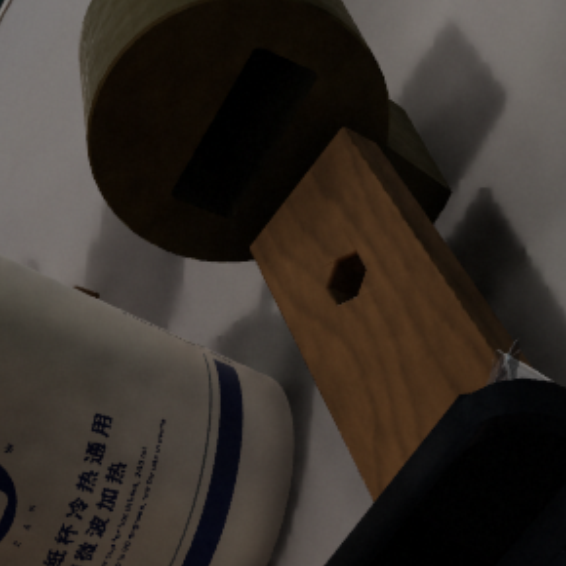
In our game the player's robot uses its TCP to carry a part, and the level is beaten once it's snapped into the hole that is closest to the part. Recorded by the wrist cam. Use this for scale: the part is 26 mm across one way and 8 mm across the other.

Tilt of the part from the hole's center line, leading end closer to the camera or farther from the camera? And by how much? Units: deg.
7° closer
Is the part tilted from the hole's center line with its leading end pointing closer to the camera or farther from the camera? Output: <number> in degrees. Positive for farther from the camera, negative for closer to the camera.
-7
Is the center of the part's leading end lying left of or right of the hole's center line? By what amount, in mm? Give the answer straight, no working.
7 mm right
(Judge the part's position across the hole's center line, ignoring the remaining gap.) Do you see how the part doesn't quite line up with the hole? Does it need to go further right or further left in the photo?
It needs to go further left.
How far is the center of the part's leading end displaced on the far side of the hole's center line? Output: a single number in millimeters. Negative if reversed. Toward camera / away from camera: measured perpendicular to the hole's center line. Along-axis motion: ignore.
10
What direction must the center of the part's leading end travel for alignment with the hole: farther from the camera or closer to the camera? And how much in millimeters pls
10 mm closer
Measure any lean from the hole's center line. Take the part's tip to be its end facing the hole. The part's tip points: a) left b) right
a
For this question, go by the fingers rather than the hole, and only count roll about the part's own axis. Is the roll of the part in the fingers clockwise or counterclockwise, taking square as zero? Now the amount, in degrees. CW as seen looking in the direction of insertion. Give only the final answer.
5° clockwise
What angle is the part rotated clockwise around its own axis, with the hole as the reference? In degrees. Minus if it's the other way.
7
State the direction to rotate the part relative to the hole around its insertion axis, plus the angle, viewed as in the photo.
counterclockwise, 7°
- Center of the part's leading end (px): (312, 195)
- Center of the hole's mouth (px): (243, 135)
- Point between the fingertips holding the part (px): (482, 483)
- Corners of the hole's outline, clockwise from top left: (256, 45), (320, 73), (232, 220), (168, 196)
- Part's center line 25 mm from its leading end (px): (368, 290)
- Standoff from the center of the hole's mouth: 8 mm
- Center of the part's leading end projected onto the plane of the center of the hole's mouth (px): (302, 170)
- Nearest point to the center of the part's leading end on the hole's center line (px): (251, 159)
